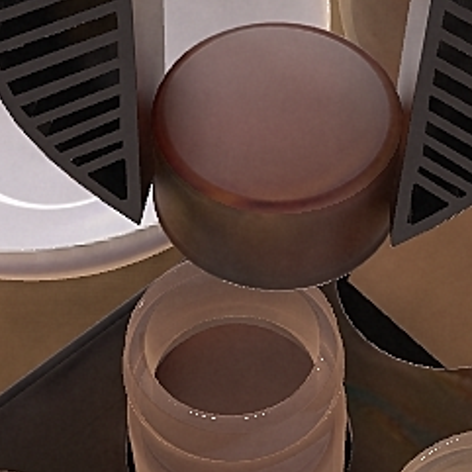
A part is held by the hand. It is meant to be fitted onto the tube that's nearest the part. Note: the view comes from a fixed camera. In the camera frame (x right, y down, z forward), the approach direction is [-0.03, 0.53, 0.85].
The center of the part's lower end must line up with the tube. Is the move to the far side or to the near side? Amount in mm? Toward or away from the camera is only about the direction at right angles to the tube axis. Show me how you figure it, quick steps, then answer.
Bottom at [277, 190], tube at [232, 335]
Gap along the axis ≈ 6.0 mm
Pushed straight on, it lands at [277, 218]
Its miss has a component of 115.0 px to the far side
Scale that way ≈ 6.65 px/mm
Offset = 115.0 / 6.65 = 17.3 mm
So: 17.3 mm to the near side
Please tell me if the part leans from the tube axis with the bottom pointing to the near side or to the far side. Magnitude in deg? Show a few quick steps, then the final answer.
Bottom at [277, 190]
10 mm back along its center line: [277, 138]
If it were straight, that would be at [276, 139]
The difference has a component of 0.6 px to the far side
At about 6.58 px/mm, that's 0.6 / 6.58 = 0.1 mm
Its back end leans asin(0.1 / 10) = 1° that way, so its bottom points to the near side
So: 1° to the near side
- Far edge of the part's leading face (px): [272, 95]
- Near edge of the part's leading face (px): [282, 293]
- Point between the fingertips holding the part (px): [272, 185]
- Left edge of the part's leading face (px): [152, 193]
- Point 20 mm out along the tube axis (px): [226, 240]
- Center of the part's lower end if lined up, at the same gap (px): [230, 308]
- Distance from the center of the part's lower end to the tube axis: 18.4 mm
